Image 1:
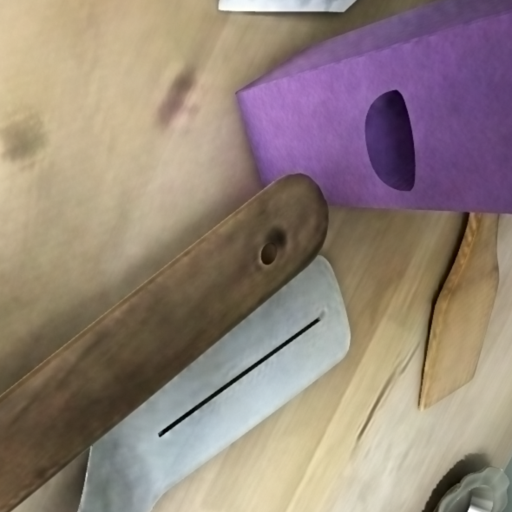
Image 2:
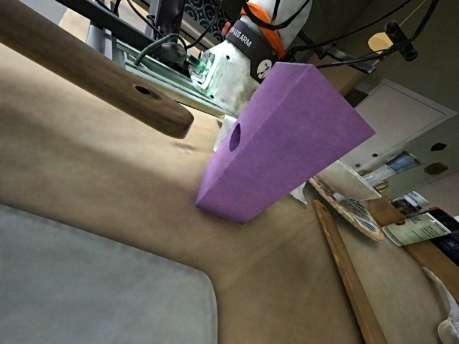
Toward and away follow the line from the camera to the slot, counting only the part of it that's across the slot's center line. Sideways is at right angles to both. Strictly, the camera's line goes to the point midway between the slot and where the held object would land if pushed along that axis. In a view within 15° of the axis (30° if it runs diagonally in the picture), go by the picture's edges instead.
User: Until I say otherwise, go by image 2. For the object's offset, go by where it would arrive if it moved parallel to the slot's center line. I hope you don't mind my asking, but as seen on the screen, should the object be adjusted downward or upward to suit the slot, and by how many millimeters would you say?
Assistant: Upward, 9 mm
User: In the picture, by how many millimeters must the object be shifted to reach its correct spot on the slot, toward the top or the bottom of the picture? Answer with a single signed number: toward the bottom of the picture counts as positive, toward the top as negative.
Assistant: -9 mm
